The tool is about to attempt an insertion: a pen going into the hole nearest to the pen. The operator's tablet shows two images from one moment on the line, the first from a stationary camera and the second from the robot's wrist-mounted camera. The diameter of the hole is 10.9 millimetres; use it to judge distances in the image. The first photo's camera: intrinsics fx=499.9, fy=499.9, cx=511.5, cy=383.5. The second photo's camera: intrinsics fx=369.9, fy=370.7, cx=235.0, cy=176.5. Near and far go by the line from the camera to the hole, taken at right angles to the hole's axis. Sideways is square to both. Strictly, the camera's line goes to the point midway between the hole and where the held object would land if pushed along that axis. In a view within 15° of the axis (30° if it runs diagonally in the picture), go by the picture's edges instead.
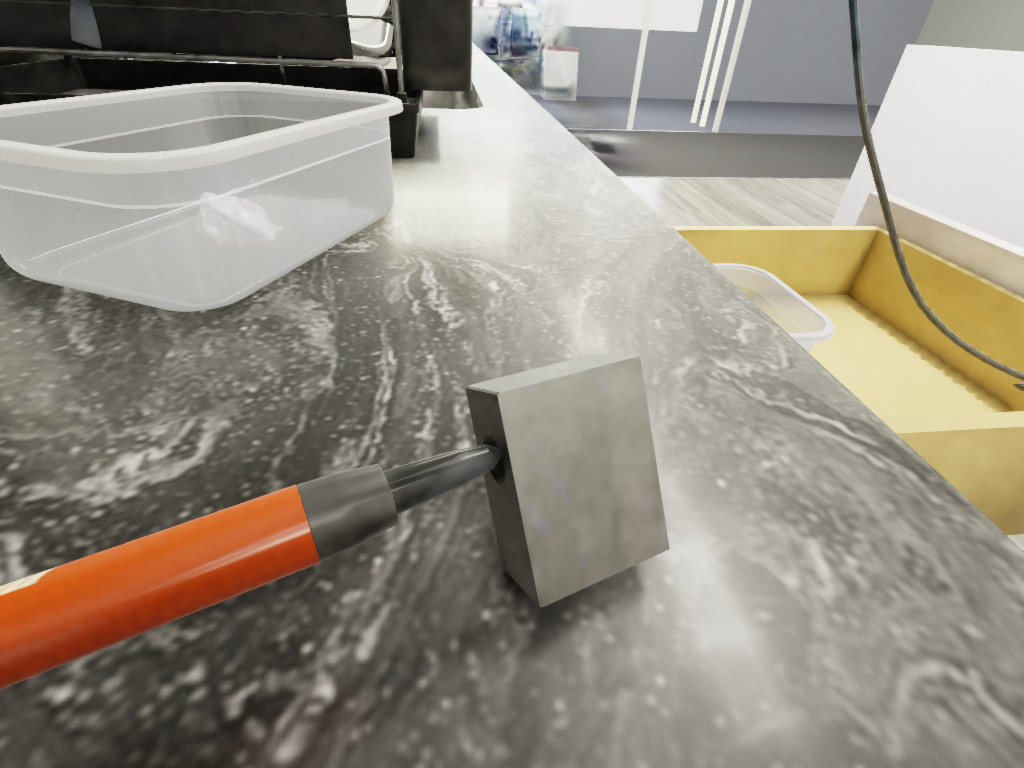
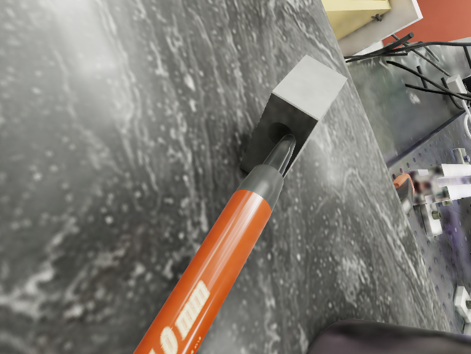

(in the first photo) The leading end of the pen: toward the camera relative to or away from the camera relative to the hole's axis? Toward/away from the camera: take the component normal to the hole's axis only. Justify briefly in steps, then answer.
The first photo: leading end at [499, 452], hole at [494, 459]
The second photo: leading end at [291, 136], hole at [280, 134]
Let g be the gap along the axis, d the offset away from the first photo's camera, and s the offset downward in the first photo
s ≈ -1.1 mm
In the first photo it looks -1.4 mm out along the axis: 0.95 g + 0.3 d = -1.4
In the second photo it looks 3.8 mm across the axis (right is positive): -0.91 d + 0.42 s = 3.8
Solving: g = 0.0 mm, d = -4.7 mm
So: Toward

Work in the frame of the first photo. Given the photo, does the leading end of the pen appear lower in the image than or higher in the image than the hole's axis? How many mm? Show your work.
Leading end at [499, 452], hole at [494, 459]
Gap along the axis ≈ 0.1 mm
Pushed straight in, it lands at [499, 452]
Its miss has a component of 5.4 px up in the image
Scale that way ≈ 4.97 px/mm
Offset = 5.4 / 4.97 = 1.1 mm
So: Higher, 1.1 mm

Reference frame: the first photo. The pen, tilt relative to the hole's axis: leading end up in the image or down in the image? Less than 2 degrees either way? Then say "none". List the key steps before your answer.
Leading end at [499, 452]
50 mm back along its center line: [218, 556]
If it were straight, that would be at [217, 540]
The difference has a component of 15.3 px down in the image
At about 6.4 px/mm, that's 15.3 / 6.4 = 2.4 mm
Its tail end leans asin(2.4 / 50) = 3° that way, so its leading end points up in the image
So: Up

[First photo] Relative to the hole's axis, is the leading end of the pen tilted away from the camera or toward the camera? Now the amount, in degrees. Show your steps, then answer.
Leading end at [499, 452]
50 mm back along its center line: [218, 556]
If it were straight, that would be at [217, 540]
The difference has a component of 4.2 px toward the camera
At about 1.44 px/mm, that's 4.2 / 1.44 = 2.9 mm
Its tail end leans asin(2.9 / 50) = 3° that way, so its leading end points away from the camera
So: Away, 3 degrees
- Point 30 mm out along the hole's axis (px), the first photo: [345, 506]
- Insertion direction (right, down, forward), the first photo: [0.90, -0.23, 0.38]
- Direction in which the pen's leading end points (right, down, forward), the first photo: [0.86, -0.26, 0.43]
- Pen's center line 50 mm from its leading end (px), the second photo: [232, 238]
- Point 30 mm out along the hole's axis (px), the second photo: [242, 183]
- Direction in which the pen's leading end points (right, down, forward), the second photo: [0.44, -0.66, 0.61]
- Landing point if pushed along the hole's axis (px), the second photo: [291, 136]
